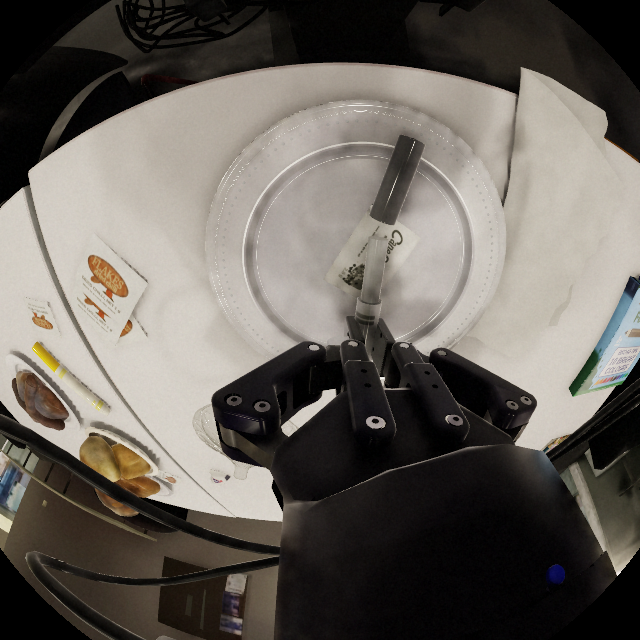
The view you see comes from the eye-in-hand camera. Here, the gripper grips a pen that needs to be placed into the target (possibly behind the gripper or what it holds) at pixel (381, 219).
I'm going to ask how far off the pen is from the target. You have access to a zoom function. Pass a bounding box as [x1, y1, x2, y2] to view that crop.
[310, 190, 450, 330]
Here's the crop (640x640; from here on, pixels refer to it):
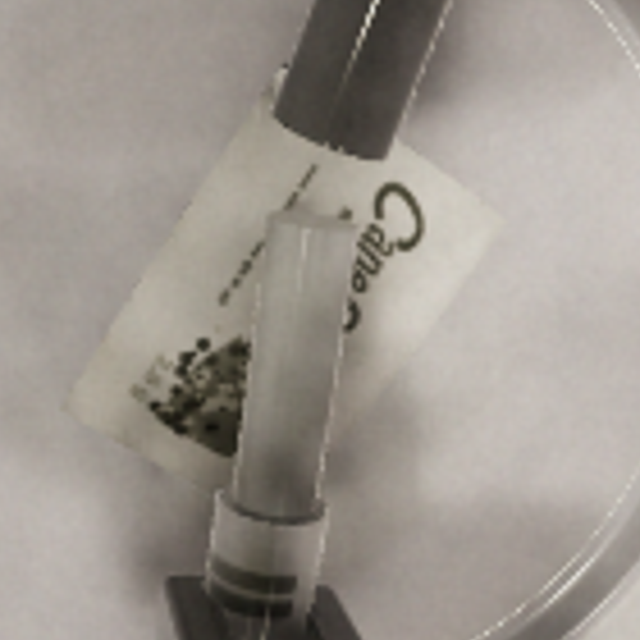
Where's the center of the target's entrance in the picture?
[329, 135]
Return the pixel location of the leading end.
[312, 220]
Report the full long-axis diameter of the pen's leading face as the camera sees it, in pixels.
92
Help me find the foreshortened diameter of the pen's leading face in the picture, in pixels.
16
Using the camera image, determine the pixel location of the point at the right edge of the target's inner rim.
[385, 158]
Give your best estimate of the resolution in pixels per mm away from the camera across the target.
1.7
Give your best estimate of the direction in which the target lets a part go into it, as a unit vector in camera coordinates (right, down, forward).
[0.27, -0.76, -0.59]
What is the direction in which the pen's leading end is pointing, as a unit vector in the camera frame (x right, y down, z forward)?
[0.06, -0.88, -0.48]
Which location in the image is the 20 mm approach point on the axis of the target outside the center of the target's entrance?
[269, 284]
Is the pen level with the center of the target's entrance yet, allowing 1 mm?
No
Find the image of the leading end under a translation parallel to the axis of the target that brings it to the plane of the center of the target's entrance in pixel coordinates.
[343, 143]
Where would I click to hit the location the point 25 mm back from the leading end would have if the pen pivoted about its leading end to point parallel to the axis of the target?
[239, 399]
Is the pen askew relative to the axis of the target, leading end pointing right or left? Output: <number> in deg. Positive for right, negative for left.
-14
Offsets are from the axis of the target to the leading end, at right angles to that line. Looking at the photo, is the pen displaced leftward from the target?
No
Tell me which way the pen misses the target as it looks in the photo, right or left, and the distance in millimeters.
Right, 1.9 millimeters
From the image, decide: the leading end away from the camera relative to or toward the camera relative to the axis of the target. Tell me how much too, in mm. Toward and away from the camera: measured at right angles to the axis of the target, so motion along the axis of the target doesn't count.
Can't tell exactly from this view: probably between 4.0 mm toward and 8.0 mm away. A closer look or another angle would help.
